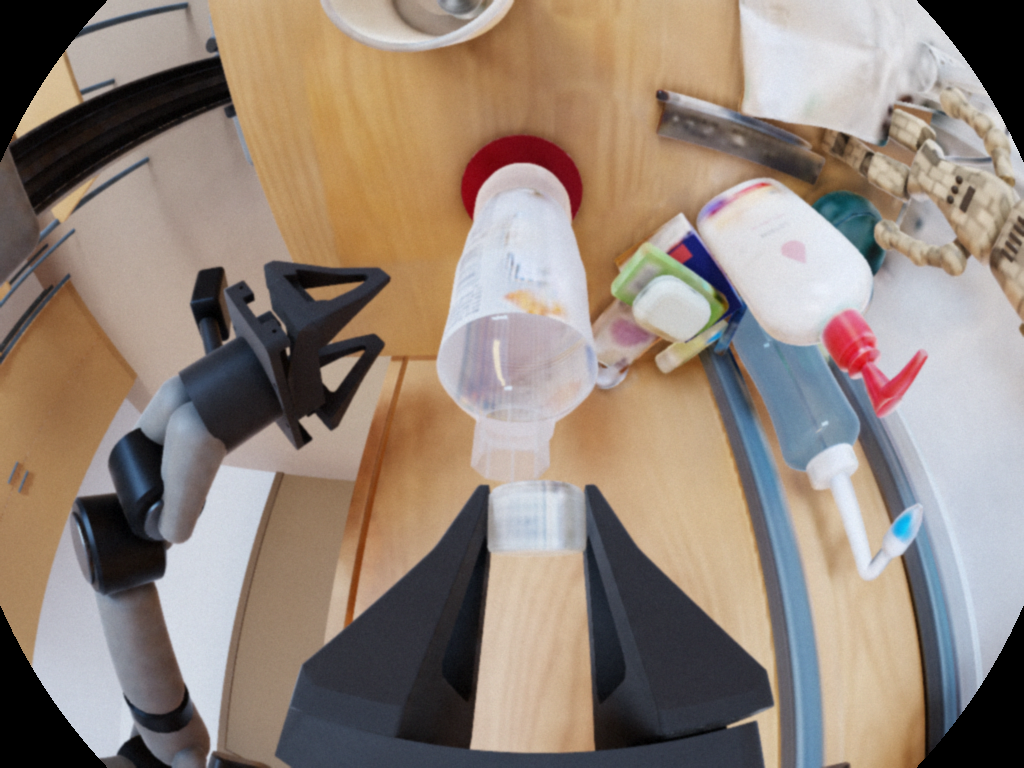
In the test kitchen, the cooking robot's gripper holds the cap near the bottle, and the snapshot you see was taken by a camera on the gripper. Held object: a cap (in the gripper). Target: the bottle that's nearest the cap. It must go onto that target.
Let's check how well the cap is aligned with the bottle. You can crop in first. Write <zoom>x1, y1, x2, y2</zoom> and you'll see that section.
<zoom>440, 410, 640, 610</zoom>
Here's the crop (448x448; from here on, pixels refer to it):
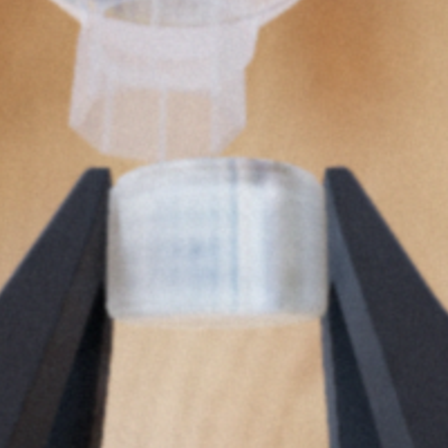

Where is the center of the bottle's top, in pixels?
(156, 127)

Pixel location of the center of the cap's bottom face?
(216, 181)

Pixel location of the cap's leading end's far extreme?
(212, 202)

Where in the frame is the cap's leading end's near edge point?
(221, 155)

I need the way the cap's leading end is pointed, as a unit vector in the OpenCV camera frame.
[0.01, -0.87, 0.50]

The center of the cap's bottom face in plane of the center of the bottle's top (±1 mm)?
No

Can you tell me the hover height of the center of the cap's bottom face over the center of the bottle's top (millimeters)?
6.5

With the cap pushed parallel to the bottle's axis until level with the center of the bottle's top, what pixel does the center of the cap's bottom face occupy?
(217, 139)

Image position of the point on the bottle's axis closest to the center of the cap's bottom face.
(154, 170)

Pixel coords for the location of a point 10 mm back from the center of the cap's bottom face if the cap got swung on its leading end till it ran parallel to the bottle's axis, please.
(216, 250)

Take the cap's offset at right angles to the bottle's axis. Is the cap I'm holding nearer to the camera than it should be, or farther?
It's farther than it should be.

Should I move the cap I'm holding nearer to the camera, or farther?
I should move it nearer.

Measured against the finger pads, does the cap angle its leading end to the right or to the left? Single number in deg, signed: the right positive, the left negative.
-1

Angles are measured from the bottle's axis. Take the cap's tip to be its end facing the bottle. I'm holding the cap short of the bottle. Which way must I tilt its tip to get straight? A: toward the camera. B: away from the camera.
B

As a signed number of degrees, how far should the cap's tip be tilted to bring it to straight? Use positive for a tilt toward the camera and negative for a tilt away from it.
-11°
